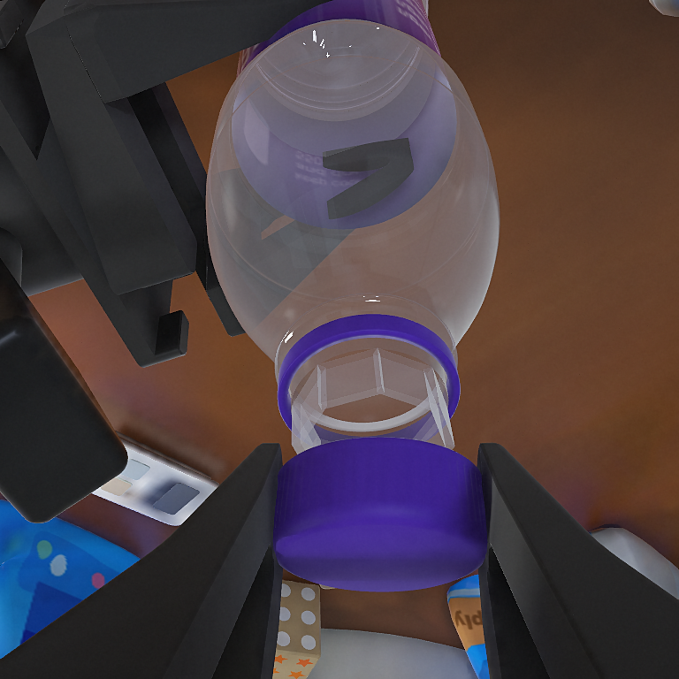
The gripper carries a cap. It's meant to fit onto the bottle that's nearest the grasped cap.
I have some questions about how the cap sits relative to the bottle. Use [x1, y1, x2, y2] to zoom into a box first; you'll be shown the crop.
[100, 319, 460, 679]
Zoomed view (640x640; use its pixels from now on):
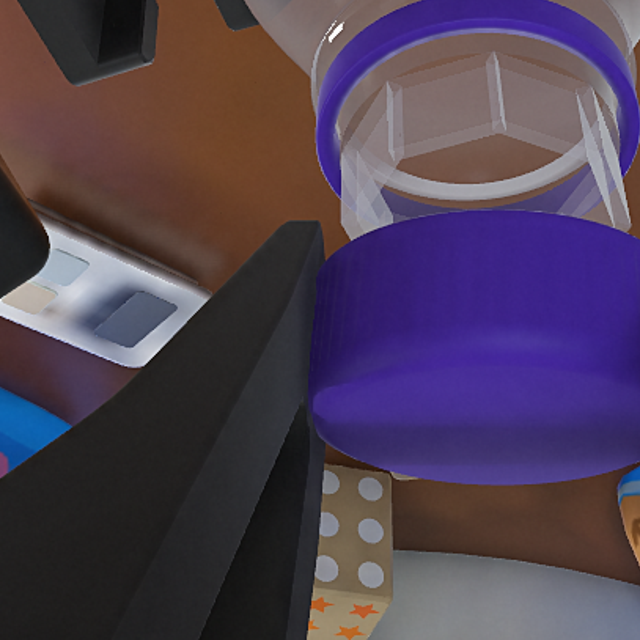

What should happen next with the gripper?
Tilt the cap's rear end 4° right and 13° to the near side, pivoting on its leading end. Then guide it straight on.
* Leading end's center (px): [496, 293]
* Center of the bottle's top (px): [487, 225]
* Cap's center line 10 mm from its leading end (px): [497, 412]
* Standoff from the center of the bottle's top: 6.3 mm
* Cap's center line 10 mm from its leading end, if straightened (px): [505, 398]
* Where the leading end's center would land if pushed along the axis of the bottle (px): [490, 234]
